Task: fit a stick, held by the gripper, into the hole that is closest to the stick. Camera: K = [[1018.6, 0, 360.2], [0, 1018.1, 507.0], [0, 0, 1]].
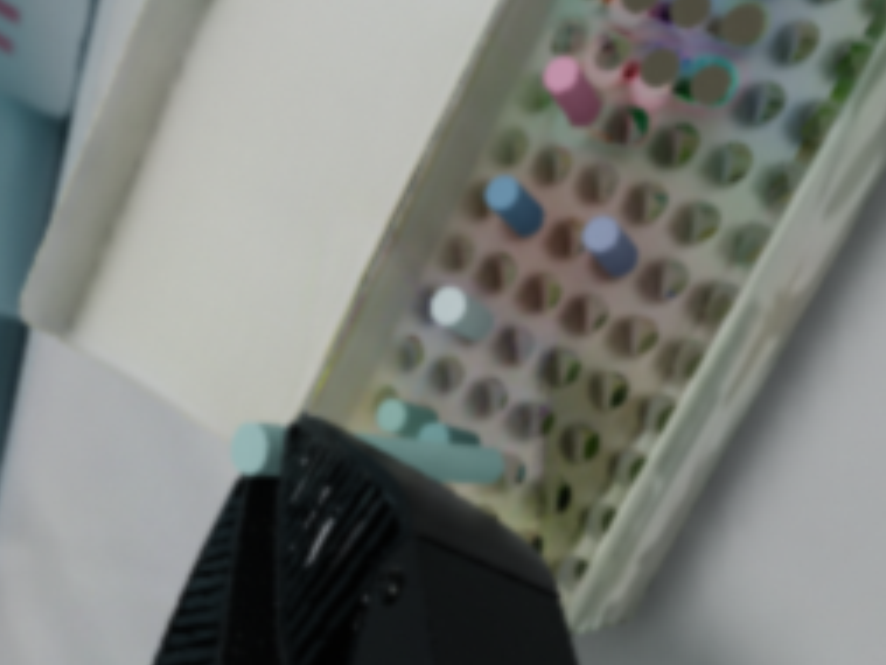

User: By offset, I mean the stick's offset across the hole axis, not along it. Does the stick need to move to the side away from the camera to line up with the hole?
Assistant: Yes
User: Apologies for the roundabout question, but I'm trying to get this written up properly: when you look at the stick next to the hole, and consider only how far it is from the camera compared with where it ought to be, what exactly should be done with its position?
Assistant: Move it farther from the camera
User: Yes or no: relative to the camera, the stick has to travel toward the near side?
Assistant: No
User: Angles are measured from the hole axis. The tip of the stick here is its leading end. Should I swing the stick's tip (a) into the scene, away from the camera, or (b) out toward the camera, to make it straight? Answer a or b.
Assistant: a
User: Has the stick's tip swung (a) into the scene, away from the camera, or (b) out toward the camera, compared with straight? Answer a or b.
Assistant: b
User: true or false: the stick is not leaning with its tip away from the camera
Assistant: true
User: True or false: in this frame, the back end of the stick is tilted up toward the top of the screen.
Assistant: False
